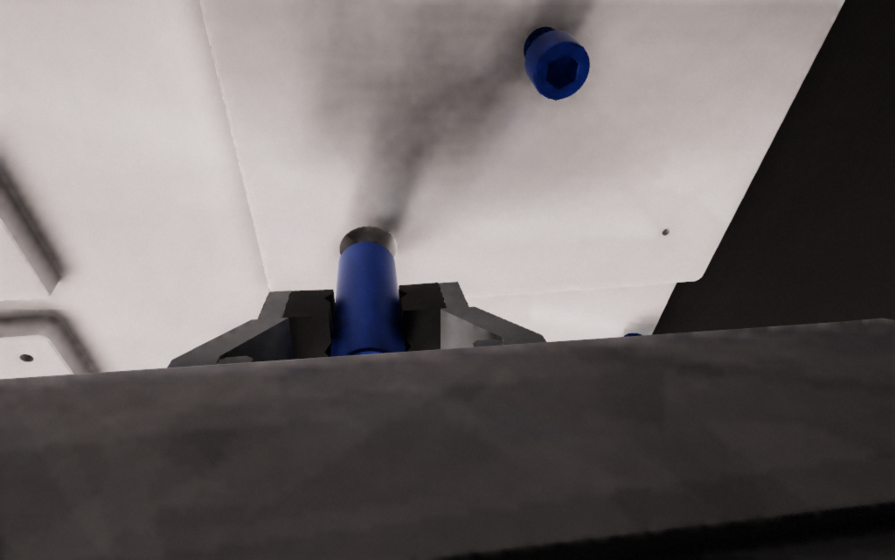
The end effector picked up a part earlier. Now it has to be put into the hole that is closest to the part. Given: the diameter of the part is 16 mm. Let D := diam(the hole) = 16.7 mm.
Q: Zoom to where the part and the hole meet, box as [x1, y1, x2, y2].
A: [250, 180, 520, 450]
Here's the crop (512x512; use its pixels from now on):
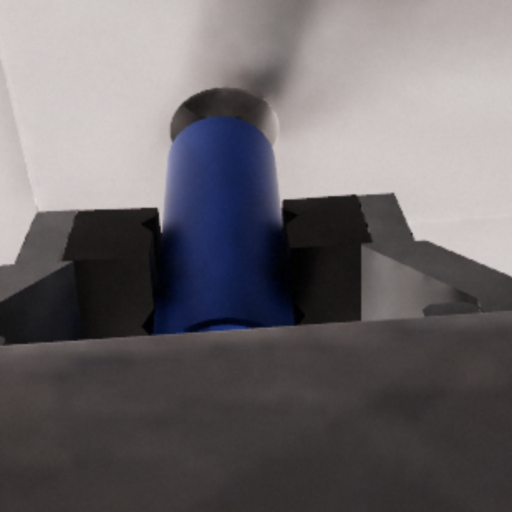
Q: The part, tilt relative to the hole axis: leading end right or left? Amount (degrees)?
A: Right, 1 degree
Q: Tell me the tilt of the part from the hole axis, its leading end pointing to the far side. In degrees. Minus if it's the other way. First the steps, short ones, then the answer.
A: Leading end at [221, 163]
30 mm back along its center line: [223, 278]
If it were straight, that would be at [231, 316]
The difference has a component of 34.3 px to the near side
At about 5.28 px/mm, that's 34.3 / 5.28 = 6.5 mm
Its back end leans asin(6.5 / 30) = 13° that way, so its leading end points to the far side
Final answer: 13
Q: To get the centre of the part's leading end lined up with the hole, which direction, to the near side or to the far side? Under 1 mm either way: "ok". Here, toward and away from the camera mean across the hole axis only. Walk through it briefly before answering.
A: Leading end at [221, 163], hole at [225, 131]
Gap along the axis ≈ 9.5 mm
Pushed straight in, it lands at [219, 123]
Its miss has a component of 8.0 px to the near side
Scale that way ≈ 4.96 px/mm
Offset = 8.0 / 4.96 = 1.6 mm
Final answer: Far side
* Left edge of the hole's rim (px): [170, 134]
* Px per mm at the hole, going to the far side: 4.9
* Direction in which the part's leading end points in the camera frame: [-0.14, -0.50, 0.85]
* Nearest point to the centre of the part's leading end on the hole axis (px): [227, 170]
